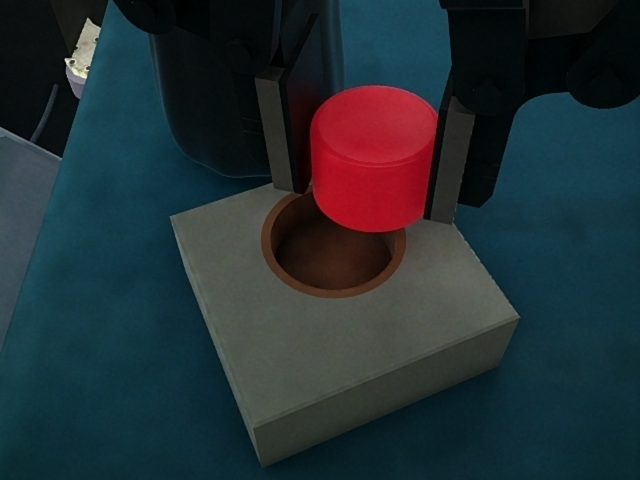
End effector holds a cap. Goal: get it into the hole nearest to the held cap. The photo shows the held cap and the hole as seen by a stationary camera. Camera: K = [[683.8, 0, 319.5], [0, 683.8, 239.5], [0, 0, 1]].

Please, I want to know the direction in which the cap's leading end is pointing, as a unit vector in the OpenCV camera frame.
[0.03, 0.65, 0.76]
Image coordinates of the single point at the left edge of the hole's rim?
(270, 233)
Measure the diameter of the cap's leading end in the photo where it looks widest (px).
122
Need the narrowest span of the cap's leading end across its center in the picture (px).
86
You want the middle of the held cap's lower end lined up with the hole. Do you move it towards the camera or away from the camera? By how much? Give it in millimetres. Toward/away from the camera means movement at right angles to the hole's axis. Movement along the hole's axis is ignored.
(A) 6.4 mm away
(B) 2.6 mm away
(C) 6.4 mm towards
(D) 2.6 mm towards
C
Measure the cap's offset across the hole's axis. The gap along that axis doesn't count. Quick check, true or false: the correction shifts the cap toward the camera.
True
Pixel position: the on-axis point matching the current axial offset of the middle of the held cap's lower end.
(333, 204)
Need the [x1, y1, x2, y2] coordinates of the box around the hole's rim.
[270, 188, 396, 289]
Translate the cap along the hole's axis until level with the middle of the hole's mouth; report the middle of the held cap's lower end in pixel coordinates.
(370, 219)
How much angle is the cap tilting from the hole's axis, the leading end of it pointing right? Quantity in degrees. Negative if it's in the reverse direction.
1
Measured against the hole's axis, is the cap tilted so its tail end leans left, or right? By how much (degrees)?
1° left
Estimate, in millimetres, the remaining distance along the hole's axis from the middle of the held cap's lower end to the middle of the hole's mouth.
13.0 mm
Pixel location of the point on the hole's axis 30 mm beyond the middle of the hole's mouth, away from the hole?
(334, 155)
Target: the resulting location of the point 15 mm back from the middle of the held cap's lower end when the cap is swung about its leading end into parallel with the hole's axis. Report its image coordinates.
(376, 143)
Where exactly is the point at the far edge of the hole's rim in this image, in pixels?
(336, 188)
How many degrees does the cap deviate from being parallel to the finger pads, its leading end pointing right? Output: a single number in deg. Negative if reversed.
0
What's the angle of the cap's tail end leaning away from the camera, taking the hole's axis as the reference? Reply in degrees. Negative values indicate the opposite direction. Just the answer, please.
4
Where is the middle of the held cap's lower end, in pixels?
(373, 186)
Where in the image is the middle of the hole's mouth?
(333, 236)
